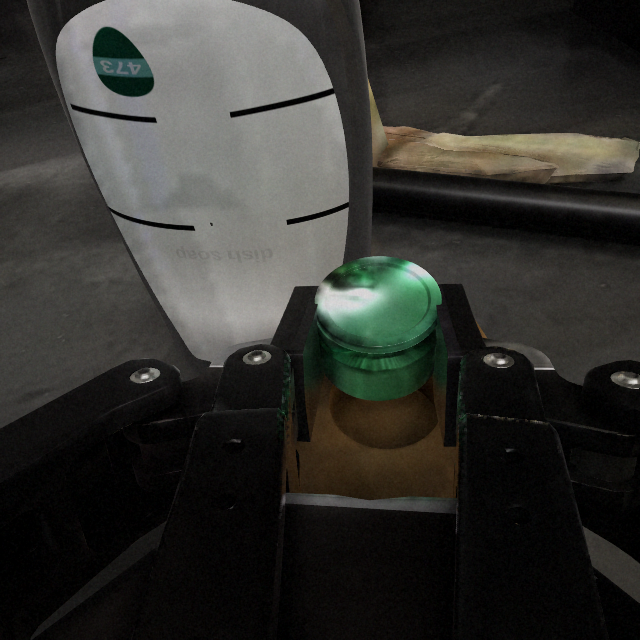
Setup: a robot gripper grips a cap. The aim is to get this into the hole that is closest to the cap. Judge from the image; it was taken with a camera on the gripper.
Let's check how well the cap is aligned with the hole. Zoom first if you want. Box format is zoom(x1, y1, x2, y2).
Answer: zoom(240, 270, 520, 550)
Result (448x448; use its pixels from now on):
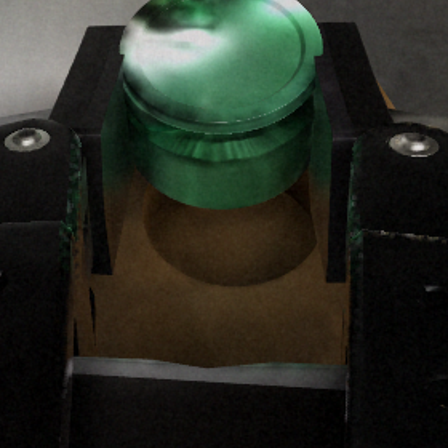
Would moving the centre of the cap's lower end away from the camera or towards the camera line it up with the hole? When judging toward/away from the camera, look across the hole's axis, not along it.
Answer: away
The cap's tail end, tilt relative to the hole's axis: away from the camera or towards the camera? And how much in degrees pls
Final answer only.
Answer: 3° towards
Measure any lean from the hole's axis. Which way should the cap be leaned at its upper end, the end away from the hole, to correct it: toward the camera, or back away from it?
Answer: Back away from it
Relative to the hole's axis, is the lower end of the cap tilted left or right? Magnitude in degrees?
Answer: 0°
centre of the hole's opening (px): (232, 207)
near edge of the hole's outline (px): (233, 286)
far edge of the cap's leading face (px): (220, 61)
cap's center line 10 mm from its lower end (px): (219, 89)
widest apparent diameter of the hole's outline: 182 px
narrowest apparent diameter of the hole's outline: 147 px
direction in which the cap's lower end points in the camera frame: [0.10, 0.67, 0.74]
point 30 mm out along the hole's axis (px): (230, 92)
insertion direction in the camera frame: [0.09, 0.71, 0.70]
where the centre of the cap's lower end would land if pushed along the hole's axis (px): (222, 217)
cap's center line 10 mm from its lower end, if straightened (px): (219, 87)
